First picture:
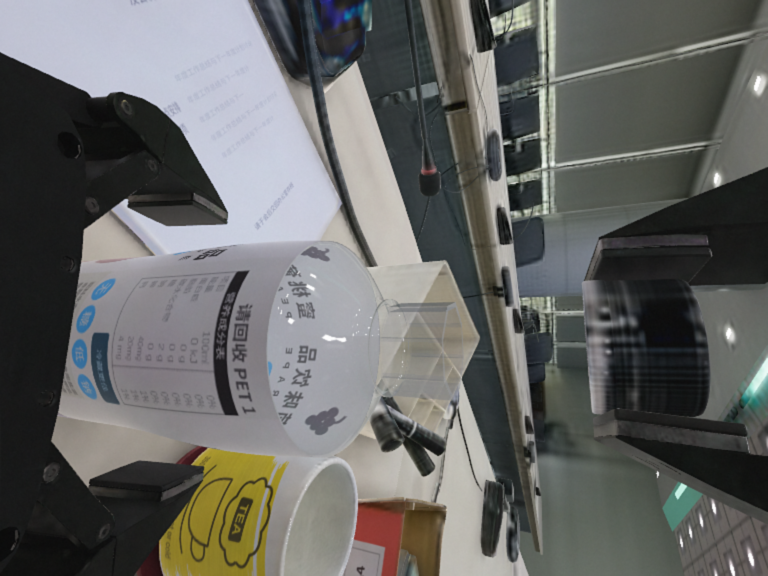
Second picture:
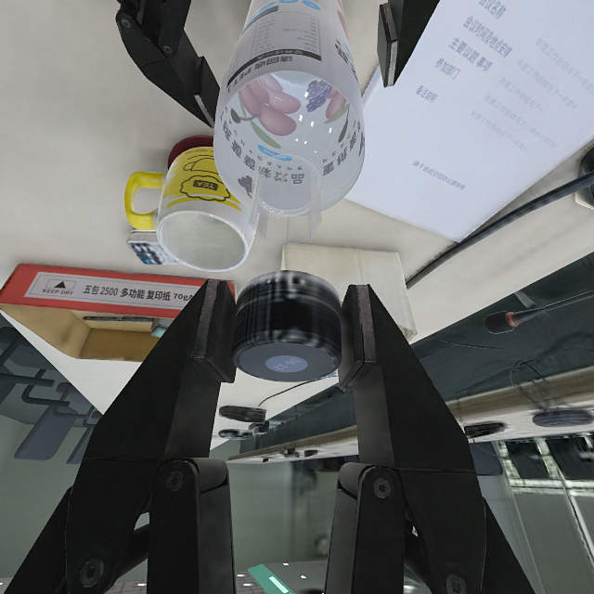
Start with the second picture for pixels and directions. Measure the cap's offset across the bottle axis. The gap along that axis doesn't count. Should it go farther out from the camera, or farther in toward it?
Farther in toward the camera, 3.0 mm.

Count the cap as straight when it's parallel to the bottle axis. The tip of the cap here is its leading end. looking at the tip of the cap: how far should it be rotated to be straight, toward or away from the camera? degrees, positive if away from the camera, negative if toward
-5°

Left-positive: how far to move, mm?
2.6 mm

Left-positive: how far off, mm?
-2.6 mm

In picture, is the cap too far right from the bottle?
Yes
